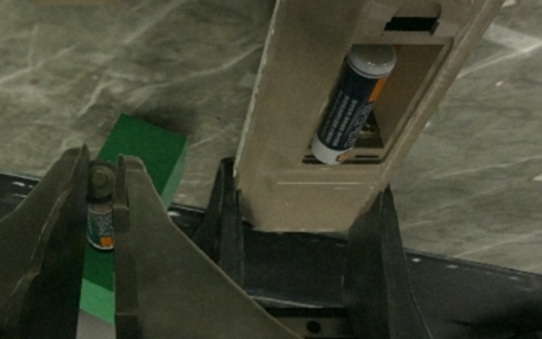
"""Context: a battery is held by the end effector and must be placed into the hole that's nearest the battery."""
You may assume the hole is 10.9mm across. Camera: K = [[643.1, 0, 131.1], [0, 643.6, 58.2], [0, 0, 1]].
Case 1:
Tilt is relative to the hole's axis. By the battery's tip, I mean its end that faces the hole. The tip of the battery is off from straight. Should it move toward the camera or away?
toward
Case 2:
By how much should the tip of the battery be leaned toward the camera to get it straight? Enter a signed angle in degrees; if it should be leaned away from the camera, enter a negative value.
11°
